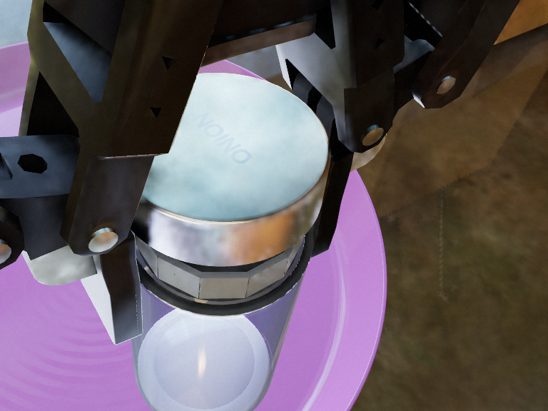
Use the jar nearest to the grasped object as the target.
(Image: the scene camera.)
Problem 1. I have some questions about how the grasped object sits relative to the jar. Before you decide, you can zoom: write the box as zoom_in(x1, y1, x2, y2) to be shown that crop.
zoom_in(100, 30, 390, 320)
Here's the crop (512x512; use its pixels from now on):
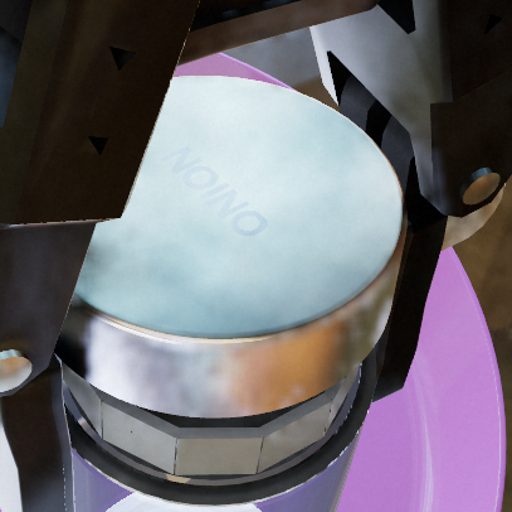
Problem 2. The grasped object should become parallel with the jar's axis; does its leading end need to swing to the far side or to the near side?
far side
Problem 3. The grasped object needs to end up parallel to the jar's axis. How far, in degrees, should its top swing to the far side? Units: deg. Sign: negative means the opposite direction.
-7
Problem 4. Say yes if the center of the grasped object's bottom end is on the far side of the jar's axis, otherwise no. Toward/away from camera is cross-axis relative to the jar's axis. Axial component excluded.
yes
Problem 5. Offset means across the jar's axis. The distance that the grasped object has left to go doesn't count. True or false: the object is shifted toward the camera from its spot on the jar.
False
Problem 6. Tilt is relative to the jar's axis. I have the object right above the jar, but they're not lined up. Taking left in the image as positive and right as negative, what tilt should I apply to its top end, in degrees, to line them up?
-2°
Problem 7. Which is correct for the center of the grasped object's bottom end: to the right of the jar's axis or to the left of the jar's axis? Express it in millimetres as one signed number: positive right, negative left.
-0.8
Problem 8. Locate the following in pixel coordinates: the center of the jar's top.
[214, 305]
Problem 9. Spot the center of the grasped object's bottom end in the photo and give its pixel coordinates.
[211, 271]
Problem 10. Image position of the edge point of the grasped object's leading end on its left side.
[27, 257]
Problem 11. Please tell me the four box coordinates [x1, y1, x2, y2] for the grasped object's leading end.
[24, 149, 392, 418]
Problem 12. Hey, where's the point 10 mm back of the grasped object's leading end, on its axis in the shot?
[214, 211]
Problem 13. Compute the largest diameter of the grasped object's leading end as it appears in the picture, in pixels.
368 px
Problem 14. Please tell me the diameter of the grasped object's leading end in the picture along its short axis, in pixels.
268 px
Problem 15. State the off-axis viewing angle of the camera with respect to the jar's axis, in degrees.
35 degrees
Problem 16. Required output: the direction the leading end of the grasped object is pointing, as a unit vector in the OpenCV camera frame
[-0.09, 0.66, 0.74]
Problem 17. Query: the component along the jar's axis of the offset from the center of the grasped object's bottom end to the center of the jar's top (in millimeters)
4.9 mm
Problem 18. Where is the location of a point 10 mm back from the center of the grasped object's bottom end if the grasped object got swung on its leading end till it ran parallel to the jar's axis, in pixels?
[216, 218]
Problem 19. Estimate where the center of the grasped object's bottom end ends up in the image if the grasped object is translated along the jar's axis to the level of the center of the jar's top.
[209, 296]
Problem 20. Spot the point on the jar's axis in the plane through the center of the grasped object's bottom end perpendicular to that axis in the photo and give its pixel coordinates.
[217, 281]
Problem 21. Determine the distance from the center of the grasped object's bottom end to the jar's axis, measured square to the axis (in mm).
1.6 mm
